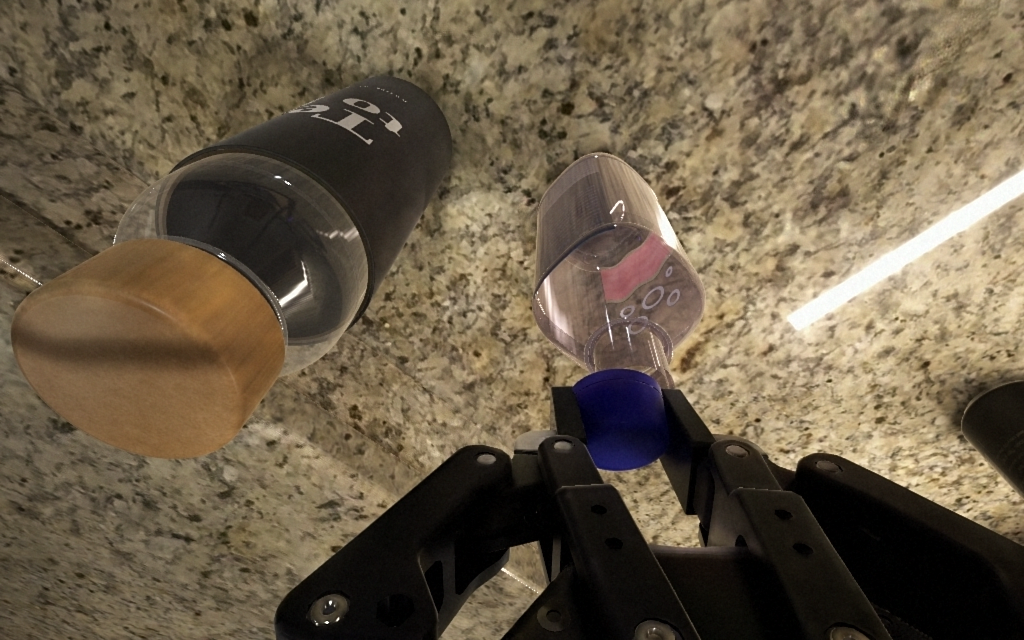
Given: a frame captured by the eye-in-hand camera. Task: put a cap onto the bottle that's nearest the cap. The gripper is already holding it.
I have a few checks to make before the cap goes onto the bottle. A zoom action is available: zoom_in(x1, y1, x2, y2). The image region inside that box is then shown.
zoom_in(500, 280, 730, 510)
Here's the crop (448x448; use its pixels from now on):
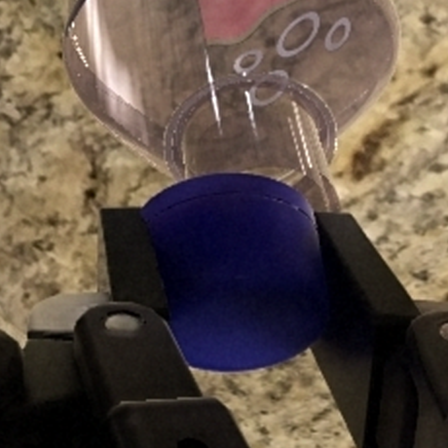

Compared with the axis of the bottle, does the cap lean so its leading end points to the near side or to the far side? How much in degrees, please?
near side, 13 degrees

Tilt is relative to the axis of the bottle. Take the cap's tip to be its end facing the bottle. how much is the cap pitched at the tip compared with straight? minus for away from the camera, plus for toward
+13°

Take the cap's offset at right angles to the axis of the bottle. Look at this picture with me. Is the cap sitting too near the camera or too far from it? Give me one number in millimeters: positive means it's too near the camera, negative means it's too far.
+3.7 mm

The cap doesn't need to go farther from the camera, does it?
Yes, it does.

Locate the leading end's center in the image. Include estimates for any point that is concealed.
(222, 227)

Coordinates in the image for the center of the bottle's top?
(265, 217)

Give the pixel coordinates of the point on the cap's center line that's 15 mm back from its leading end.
(232, 306)

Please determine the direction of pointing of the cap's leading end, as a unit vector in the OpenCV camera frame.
[0.03, -0.71, 0.70]

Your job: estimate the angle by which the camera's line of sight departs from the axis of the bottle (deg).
41 degrees

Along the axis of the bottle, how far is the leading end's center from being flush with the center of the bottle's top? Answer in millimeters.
5.3 mm

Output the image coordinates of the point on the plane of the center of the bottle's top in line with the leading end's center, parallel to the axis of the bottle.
(218, 207)

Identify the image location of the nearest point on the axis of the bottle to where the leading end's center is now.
(269, 237)

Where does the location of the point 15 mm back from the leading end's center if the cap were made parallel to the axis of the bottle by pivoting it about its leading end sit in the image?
(232, 292)
